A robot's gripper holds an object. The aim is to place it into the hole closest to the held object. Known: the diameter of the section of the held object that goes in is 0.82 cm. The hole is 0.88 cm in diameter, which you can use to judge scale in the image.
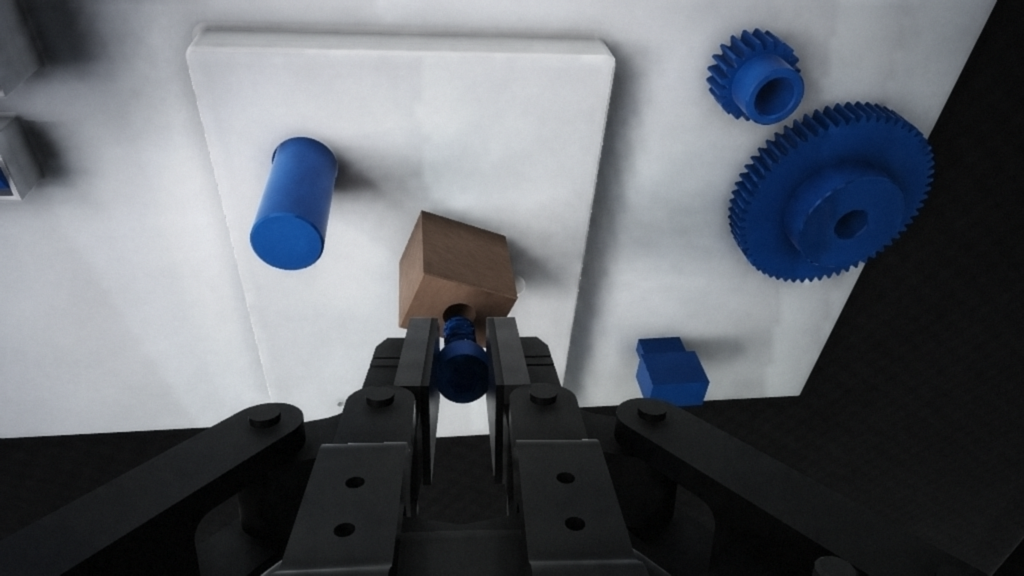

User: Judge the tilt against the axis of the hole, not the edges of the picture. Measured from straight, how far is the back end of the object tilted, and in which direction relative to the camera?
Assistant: 19°, toward the camera
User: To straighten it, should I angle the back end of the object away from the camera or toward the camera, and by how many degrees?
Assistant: Away from the camera, 19 degrees
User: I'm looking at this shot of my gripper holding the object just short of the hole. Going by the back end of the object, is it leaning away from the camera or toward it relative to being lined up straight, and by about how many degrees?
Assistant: Toward the camera, 19°
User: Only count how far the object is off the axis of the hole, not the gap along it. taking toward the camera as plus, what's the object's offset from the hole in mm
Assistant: -1.6 mm
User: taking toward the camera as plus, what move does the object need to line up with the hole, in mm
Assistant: +1.6 mm
